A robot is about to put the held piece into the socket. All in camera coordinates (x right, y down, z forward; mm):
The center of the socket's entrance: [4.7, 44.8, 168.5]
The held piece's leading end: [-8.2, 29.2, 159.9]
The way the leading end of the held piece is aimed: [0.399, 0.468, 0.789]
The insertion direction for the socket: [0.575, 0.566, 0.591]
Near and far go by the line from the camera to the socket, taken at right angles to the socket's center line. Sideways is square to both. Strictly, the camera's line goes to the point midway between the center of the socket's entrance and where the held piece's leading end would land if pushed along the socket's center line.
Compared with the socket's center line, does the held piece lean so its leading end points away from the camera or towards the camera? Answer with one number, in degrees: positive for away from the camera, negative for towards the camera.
+16
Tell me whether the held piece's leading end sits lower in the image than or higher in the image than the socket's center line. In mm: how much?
higher, 3.1 mm
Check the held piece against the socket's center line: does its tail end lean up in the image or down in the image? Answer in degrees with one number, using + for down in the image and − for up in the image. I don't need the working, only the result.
+1
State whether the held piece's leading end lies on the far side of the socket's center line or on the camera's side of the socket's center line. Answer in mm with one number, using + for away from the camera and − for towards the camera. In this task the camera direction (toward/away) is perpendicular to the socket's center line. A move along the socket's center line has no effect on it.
+4.4
